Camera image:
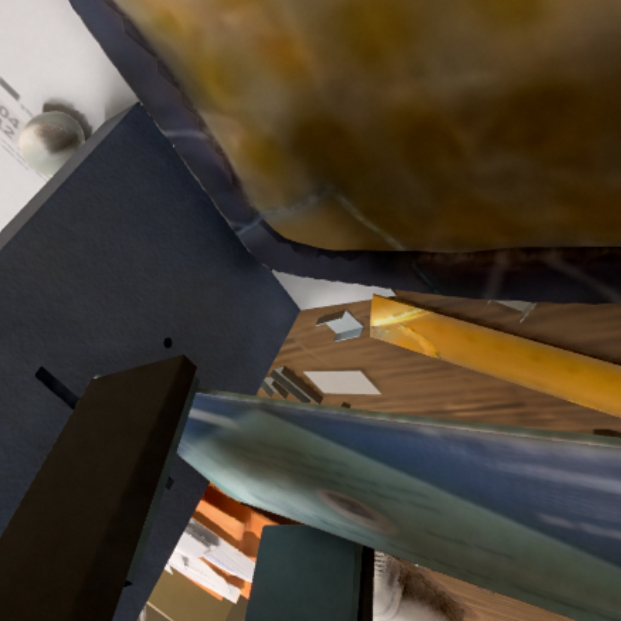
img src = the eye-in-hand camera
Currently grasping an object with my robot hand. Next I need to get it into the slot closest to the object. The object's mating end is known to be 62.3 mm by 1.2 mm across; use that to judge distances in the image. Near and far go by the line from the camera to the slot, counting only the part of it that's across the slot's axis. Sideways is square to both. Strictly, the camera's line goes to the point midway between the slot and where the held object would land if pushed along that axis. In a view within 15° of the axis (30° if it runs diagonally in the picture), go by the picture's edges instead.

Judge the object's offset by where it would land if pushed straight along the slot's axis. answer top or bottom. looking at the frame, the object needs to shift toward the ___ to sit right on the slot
bottom

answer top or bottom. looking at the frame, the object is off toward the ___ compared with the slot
top

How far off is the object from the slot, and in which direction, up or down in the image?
2 mm up

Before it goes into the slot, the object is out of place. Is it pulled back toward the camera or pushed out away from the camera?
Pushed out

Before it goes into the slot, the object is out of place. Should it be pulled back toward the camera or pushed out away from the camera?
Pulled back
